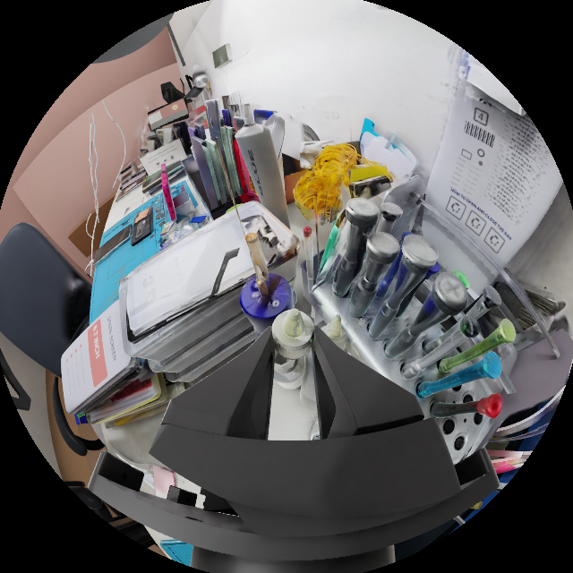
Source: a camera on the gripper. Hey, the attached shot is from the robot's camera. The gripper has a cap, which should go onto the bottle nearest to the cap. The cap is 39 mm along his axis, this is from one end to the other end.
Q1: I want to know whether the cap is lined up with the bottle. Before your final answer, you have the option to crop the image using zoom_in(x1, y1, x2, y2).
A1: zoom_in(240, 290, 340, 390)
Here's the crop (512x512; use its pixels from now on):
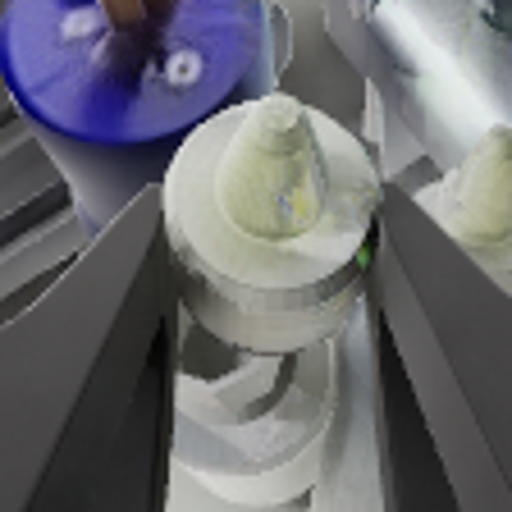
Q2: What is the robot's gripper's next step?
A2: Tilt the cap's rear end 6 degrees to the left and 3 degrees toward the bottom of the picture, pivoting on its bottom. Move the cap 10.8 mm to the left and 1.8 mm toward the bottom of the picture. Then slide it straight on.
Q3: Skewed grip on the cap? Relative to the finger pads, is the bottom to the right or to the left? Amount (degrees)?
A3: left, 1 degree
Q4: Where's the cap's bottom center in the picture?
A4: [267, 265]
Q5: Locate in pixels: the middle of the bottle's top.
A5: [208, 330]
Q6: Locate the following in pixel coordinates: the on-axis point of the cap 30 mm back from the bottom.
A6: [269, 154]
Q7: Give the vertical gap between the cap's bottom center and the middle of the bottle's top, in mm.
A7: 25.3 mm
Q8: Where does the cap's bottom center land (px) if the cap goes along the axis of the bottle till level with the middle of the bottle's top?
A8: [285, 315]
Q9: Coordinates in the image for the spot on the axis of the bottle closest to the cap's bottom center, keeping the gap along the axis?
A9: [175, 282]
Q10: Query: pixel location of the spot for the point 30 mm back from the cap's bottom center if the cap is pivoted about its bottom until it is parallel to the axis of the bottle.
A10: [235, 172]
